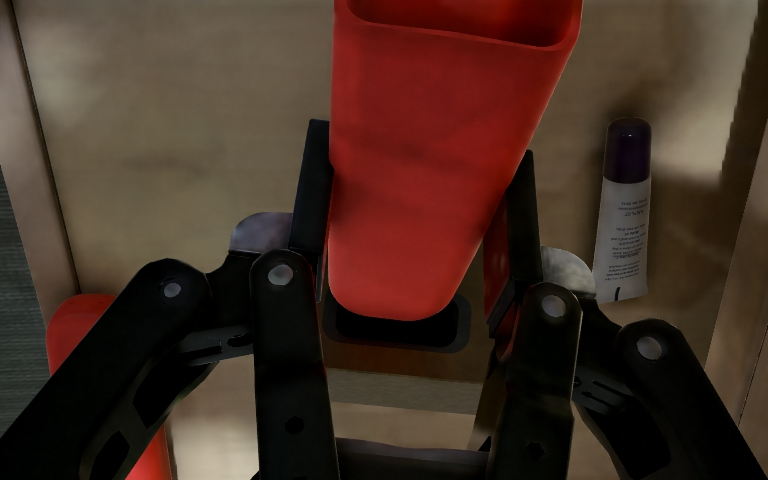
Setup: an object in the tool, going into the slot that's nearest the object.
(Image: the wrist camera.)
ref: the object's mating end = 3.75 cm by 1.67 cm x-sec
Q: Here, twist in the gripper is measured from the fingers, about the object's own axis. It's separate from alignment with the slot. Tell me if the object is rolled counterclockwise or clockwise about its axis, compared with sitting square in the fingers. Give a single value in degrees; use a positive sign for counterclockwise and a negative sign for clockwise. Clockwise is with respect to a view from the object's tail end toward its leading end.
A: -0.4

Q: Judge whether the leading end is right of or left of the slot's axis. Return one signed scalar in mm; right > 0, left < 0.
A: -4.8

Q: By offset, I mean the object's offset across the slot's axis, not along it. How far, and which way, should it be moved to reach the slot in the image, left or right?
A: 4.8 mm right

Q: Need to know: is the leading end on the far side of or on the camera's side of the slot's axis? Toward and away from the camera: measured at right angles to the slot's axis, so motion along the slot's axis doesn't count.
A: Far side

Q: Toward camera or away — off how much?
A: 2.0 mm away from the camera.

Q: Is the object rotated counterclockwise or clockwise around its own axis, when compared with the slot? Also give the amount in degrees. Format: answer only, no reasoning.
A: 1.1° clockwise

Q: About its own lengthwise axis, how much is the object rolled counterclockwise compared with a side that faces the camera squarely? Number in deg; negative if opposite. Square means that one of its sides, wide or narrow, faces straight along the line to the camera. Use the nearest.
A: +7.5

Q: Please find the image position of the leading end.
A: [386, 300]

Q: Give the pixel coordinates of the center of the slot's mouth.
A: [398, 316]

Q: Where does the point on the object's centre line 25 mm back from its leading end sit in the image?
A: [397, 256]

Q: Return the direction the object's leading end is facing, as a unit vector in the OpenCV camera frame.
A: [-0.11, 0.56, 0.82]

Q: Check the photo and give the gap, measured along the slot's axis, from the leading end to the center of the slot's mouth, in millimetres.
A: 4.7

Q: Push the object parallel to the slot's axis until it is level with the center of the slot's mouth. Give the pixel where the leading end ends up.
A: [384, 307]

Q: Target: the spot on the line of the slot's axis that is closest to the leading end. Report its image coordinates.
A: [400, 309]

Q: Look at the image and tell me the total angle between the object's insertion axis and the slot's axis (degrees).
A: 0.2
